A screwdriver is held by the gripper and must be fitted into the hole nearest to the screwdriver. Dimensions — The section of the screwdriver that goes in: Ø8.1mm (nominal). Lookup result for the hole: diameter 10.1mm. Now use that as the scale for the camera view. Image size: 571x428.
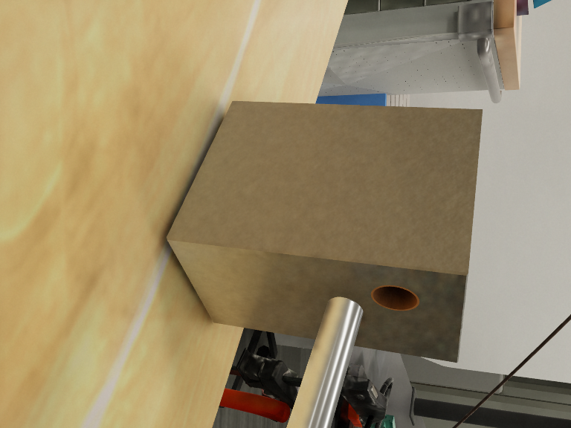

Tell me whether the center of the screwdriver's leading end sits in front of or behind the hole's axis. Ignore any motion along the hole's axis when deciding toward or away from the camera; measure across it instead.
in front

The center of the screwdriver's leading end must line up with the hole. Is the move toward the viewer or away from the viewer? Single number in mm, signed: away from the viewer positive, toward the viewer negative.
5.7

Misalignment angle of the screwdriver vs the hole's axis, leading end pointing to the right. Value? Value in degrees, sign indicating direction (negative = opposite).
4

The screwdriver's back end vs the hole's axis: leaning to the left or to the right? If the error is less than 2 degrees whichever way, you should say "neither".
left

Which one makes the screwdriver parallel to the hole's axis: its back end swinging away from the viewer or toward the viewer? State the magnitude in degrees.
1 degree toward

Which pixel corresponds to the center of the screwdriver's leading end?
(346, 305)

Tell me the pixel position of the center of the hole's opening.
(394, 298)

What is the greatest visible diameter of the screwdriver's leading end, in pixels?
37

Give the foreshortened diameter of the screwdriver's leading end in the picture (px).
17

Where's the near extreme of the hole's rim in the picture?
(397, 287)

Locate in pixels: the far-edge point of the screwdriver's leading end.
(344, 314)

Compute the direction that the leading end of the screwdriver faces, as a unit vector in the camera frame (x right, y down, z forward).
[0.32, -0.76, 0.56]

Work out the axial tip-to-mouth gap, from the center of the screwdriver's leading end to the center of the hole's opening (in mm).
7.8

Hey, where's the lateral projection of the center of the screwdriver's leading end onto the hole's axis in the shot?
(389, 328)

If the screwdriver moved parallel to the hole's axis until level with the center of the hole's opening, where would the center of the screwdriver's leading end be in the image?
(352, 275)

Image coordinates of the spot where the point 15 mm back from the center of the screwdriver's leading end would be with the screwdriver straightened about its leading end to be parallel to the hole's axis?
(331, 369)

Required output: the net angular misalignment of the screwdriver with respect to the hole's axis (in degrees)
4
